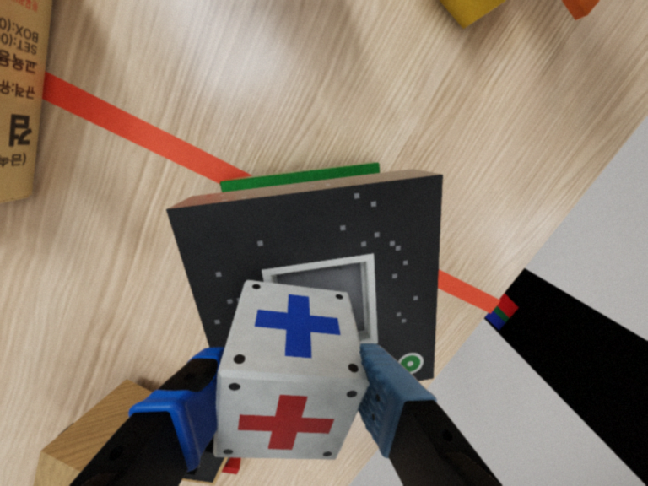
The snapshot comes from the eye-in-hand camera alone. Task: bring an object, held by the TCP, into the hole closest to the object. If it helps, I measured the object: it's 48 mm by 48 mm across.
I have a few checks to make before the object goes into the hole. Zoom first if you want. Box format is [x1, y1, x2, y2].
[110, 130, 410, 430]
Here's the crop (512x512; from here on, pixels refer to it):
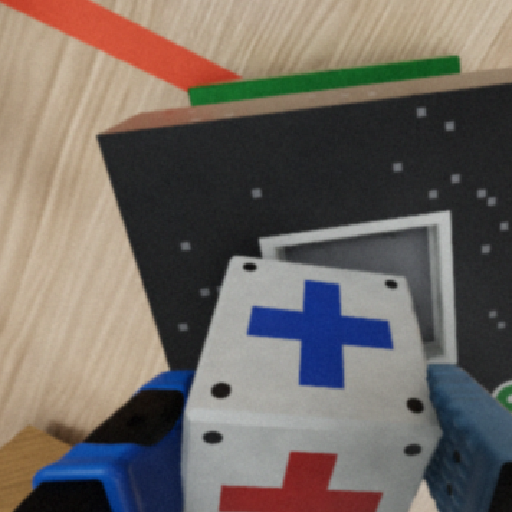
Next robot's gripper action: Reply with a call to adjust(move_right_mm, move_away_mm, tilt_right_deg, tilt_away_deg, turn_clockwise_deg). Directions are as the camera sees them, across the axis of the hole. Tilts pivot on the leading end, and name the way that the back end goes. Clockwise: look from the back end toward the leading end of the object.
adjust(18.2, 2.6, 3, -8, -17)
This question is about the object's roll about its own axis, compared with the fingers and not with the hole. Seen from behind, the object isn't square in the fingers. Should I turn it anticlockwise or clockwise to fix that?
anticlockwise
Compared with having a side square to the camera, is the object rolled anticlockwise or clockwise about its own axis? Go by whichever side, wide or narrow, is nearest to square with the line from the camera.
clockwise
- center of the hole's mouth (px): (366, 306)
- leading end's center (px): (308, 329)
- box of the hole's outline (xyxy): [274, 224, 445, 381]
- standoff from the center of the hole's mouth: 11.5 mm
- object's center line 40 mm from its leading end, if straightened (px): (309, 444)
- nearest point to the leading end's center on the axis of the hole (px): (370, 328)
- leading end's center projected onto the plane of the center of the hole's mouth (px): (308, 306)
